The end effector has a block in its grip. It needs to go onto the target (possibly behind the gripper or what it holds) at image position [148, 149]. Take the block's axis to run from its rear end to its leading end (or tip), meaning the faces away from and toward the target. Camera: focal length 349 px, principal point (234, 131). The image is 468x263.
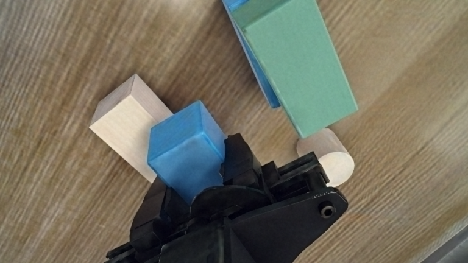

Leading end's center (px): (207, 155)
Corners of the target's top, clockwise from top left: (86, 126), (130, 94), (203, 169), (162, 194)
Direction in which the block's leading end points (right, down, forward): [-0.12, -0.55, 0.83]
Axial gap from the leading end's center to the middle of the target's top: 10.6 mm
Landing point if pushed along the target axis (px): (205, 144)
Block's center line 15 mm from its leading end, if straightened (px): (209, 172)
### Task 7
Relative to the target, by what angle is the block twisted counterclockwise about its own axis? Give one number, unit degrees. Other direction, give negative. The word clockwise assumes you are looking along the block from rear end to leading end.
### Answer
-4.7
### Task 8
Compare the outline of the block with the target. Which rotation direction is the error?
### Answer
Clockwise
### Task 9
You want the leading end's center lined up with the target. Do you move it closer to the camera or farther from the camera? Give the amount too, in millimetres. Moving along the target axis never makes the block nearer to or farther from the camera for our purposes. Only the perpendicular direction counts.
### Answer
3.2 mm farther
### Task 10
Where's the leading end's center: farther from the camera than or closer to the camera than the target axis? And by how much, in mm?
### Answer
3.2 mm closer
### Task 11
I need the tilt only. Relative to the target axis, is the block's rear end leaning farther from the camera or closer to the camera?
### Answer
Farther
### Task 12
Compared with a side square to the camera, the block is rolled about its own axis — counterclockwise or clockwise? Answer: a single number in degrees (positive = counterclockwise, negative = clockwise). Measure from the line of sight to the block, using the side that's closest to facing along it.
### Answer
26.7
